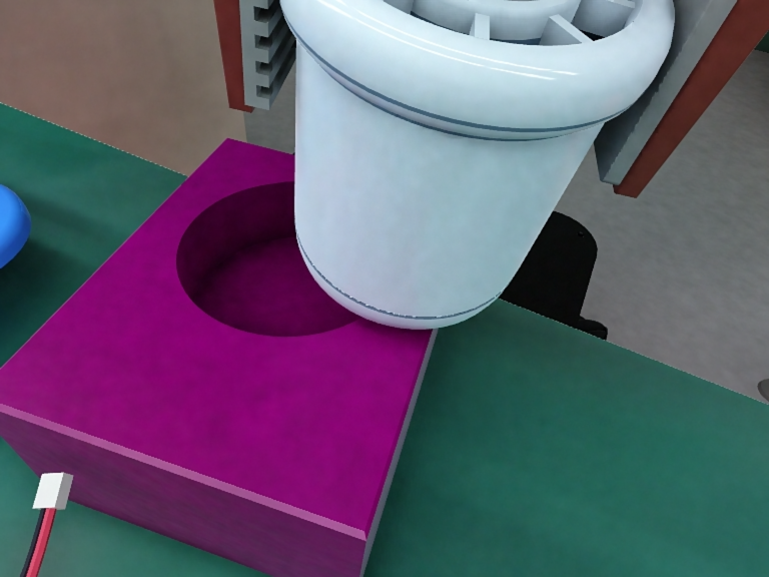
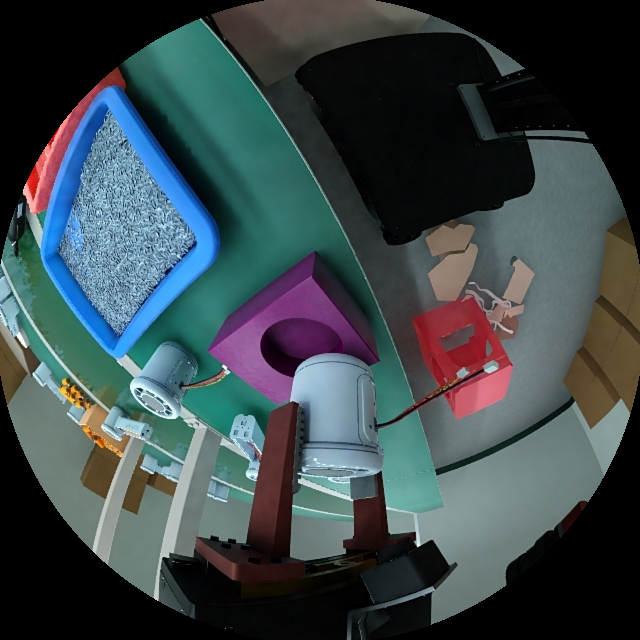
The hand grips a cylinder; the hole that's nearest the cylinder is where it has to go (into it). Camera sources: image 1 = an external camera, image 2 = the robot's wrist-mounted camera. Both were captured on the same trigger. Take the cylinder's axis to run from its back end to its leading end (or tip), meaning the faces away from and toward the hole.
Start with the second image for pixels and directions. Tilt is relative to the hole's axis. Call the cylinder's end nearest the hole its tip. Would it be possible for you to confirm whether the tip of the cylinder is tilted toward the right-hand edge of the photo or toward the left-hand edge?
It is tilted toward the right-hand edge.
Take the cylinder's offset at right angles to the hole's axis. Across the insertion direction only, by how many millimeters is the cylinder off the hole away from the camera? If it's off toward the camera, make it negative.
+15.0 mm
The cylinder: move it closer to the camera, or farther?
Closer
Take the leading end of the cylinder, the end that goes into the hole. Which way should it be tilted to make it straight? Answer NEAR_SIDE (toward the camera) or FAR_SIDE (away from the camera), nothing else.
FAR_SIDE
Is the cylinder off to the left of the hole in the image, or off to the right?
It's off to the right.
